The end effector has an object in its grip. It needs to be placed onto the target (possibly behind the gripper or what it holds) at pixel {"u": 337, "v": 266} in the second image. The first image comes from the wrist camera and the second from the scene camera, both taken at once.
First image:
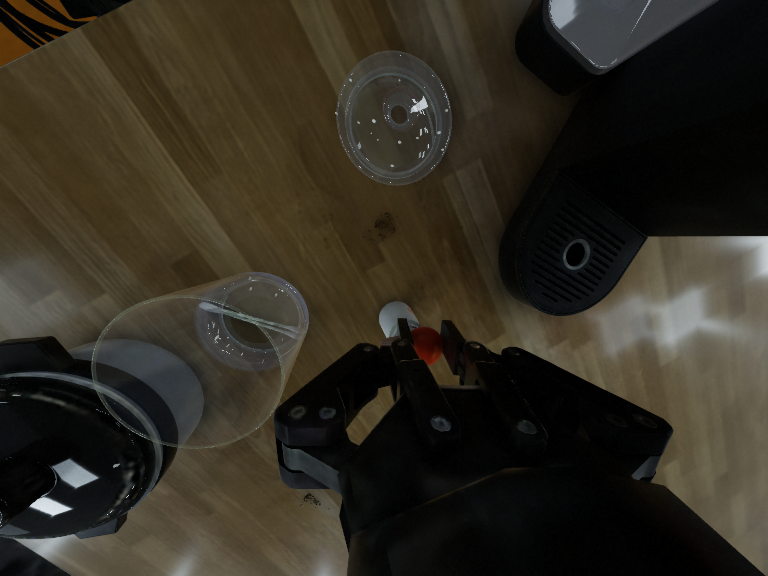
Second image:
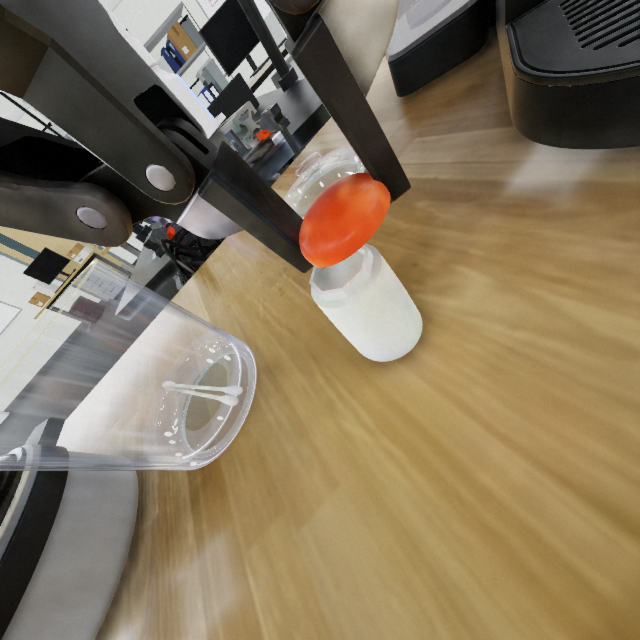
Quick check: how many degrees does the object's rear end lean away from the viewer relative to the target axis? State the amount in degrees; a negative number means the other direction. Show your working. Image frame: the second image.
Leading end at (345, 227)
10 mm back along its center line: (323, 201)
If it were straight, that would be at (328, 199)
The difference has a component of 1.6 px away from the viewer
At about 1.65 px/mm, that's 1.6 / 1.65 = 1.0 mm
Its rear end leans asin(1.0 / 10) = 6° that way, so its leading end points toward the viewer
Final answer: 6

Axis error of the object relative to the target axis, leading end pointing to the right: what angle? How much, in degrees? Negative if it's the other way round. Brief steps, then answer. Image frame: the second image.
Leading end at (345, 227)
10 mm back along its center line: (323, 201)
If it were straight, that would be at (328, 199)
The difference has a component of 4.8 px to the left
At about 3.91 px/mm, that's 4.8 / 3.91 = 1.2 mm
Its rear end leans asin(1.2 / 10) = 7° that way, so its leading end points to the right
Final answer: 7

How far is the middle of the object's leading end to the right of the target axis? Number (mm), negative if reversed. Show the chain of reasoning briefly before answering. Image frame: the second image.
Leading end at (345, 227), target at (337, 266)
Gap along the axis ≈ 11.4 mm
Pushed straight on, it lands at (361, 253)
Its miss has a component of 27.5 px to the right
Scale that way ≈ 3.05 px/mm
Offset = 27.5 / 3.05 = 9.0 mm
Final answer: 9.0
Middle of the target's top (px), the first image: (407, 338)
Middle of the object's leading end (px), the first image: (423, 345)
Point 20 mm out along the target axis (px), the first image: (414, 350)
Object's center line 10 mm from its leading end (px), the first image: (425, 350)
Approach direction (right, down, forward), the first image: [-0.14, -0.22, 0.97]
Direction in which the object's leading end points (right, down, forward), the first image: [-0.01, -0.14, 0.99]
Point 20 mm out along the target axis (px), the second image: (303, 222)
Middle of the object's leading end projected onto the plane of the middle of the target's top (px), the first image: (418, 338)

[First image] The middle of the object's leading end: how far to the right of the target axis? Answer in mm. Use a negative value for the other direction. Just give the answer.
9.2

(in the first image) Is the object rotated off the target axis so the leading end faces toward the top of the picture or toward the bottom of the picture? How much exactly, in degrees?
Down, 4°

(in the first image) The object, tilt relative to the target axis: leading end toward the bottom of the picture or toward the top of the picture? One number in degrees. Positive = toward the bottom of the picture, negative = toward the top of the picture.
4
